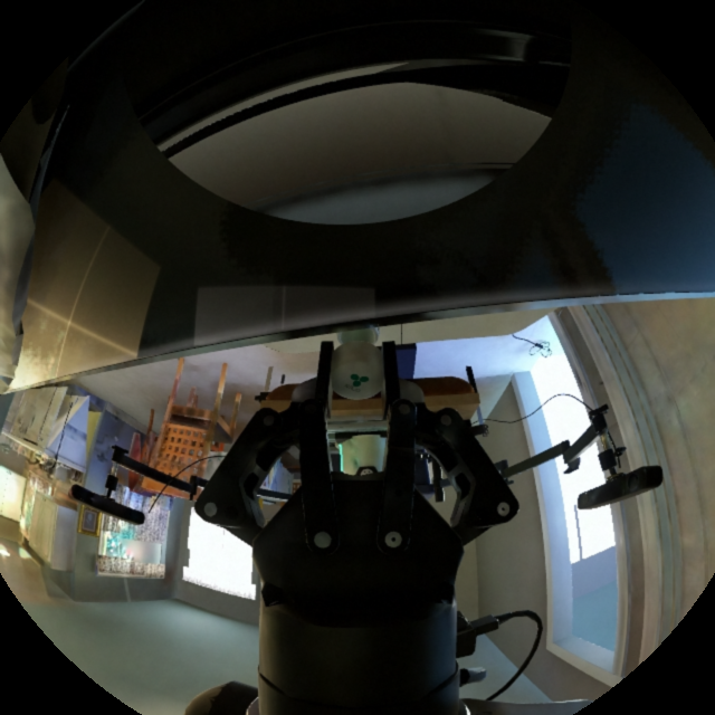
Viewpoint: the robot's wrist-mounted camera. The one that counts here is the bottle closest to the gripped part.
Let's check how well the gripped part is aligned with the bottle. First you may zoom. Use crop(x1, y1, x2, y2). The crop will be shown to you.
crop(290, 290, 410, 410)
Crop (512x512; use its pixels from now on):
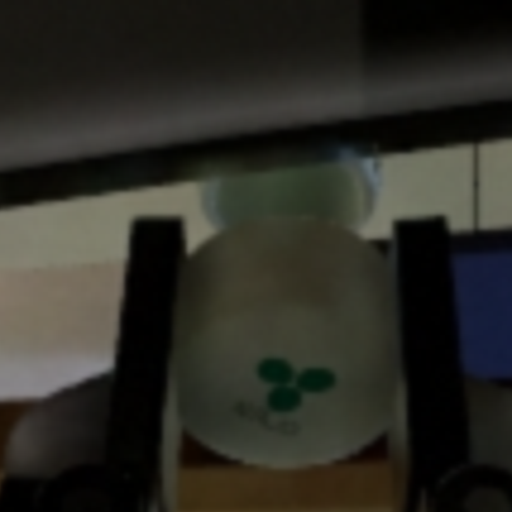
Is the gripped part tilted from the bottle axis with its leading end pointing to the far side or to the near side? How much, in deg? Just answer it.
13° to the far side
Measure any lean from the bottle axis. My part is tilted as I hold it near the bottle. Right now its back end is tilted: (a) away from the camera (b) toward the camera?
b
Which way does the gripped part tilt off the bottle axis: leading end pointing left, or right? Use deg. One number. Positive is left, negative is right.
0
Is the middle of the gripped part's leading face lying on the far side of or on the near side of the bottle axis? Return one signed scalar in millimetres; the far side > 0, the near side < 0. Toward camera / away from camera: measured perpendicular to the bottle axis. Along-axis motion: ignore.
-0.3
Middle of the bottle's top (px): (288, 202)
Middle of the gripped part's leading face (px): (285, 298)
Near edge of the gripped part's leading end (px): (285, 209)
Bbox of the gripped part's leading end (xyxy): [172, 209, 399, 376]
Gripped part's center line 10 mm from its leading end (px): (286, 352)
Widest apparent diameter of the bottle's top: 176 px
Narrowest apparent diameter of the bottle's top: 110 px
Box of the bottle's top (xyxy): [200, 144, 375, 254]
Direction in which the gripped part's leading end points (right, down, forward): [-0.01, -0.67, 0.74]
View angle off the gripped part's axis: 43°
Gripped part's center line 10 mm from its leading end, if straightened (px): (286, 363)
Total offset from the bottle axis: 0.5 mm
